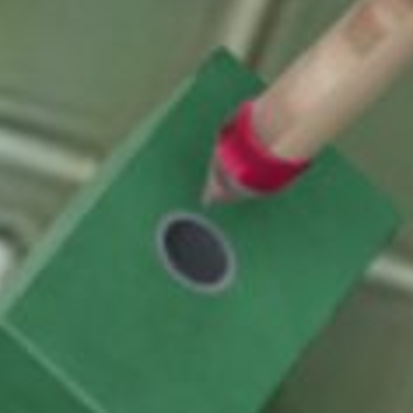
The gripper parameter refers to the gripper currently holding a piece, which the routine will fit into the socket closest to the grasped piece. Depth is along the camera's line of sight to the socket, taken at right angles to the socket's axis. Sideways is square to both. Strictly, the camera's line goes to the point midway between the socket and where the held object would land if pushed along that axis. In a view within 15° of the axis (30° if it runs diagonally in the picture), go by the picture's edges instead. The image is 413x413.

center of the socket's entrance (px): (195, 252)
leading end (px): (205, 203)
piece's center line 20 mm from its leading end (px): (284, 127)
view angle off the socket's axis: 47 degrees
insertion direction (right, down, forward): [-0.49, 0.48, 0.72]
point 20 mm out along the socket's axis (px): (275, 178)
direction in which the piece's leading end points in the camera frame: [-0.49, 0.49, 0.73]
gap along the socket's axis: 7.0 mm
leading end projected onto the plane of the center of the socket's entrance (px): (177, 229)
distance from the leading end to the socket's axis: 4.0 mm
